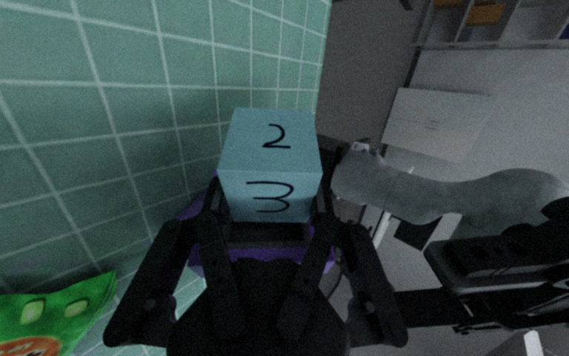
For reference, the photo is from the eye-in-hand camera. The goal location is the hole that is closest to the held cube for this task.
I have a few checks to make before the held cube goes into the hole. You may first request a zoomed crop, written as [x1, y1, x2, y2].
[180, 80, 380, 280]
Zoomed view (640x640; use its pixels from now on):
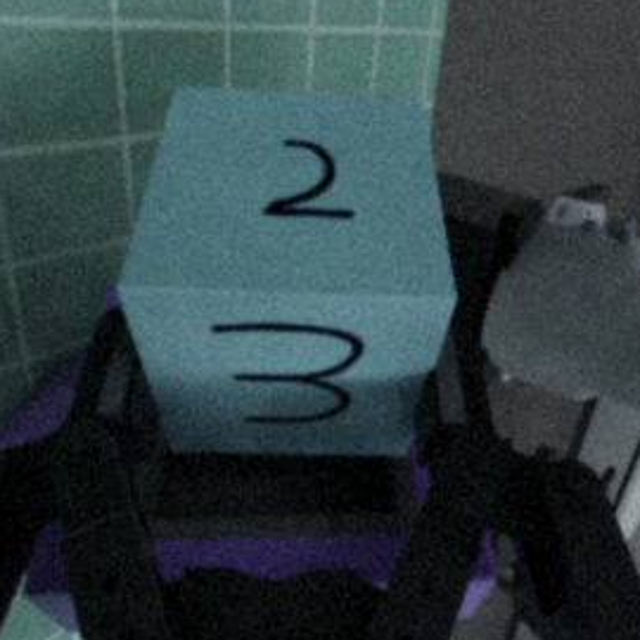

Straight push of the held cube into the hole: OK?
No. Tilt the held cube's back end 2° away from the camera, pivoting on its leading end. Roll it 2° counterclockwise, as seen from its back end. Shift the held cube 7 mm left and 14 mm toward the camera. Then slide it straight in.
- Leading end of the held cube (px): [294, 351]
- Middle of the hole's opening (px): [274, 398]
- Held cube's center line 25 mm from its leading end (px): [294, 299]
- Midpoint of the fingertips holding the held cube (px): [291, 316]
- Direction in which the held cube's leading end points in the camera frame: [-0.05, 0.62, 0.78]
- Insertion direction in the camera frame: [-0.03, 0.65, 0.76]
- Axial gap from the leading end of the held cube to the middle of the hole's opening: 5 mm
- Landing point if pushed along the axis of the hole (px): [294, 360]
